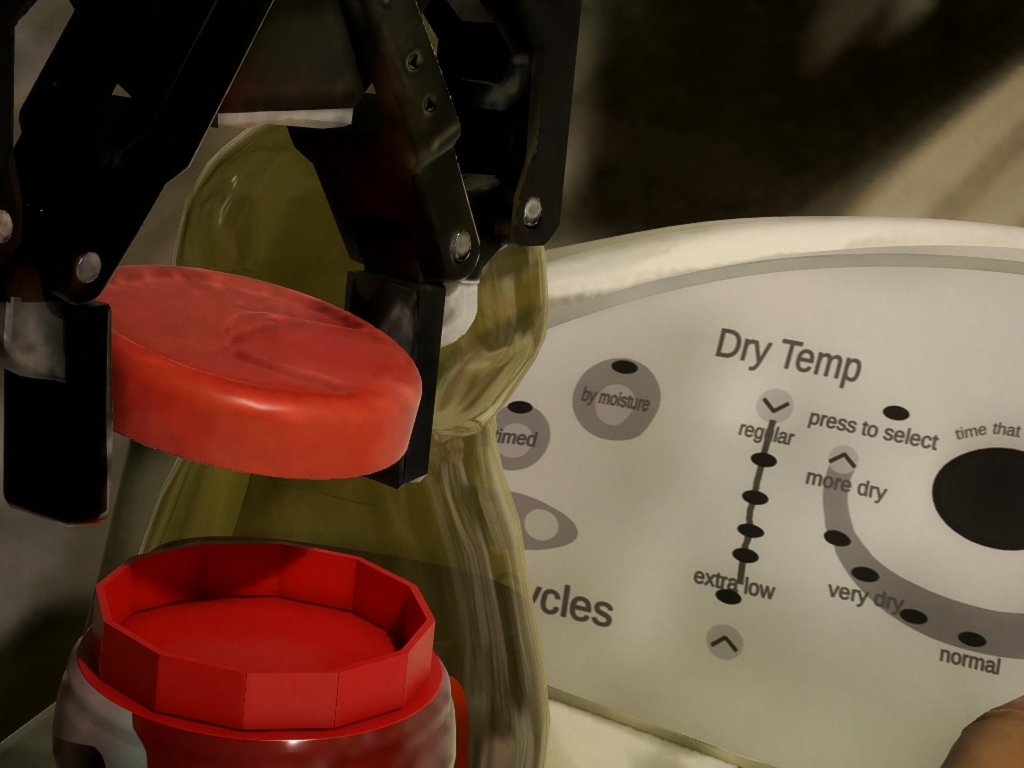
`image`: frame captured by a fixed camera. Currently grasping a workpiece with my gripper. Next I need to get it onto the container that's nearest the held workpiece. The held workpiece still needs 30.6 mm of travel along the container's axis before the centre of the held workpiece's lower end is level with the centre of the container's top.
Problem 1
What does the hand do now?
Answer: Swing the workpiece's back end 10 degrees to the left, pivoting on its leading end. Move the workpiece 9.3 mm to the right and 16.1 mm nearer to the camera. Then guide it straight on.
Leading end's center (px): (226, 400)
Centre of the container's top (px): (265, 602)
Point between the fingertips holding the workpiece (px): (223, 538)
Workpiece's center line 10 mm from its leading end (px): (239, 348)
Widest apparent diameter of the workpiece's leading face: 375 px
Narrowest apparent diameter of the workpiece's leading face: 129 px
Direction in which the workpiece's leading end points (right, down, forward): [-0.27, 0.91, 0.31]
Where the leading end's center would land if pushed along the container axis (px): (215, 563)
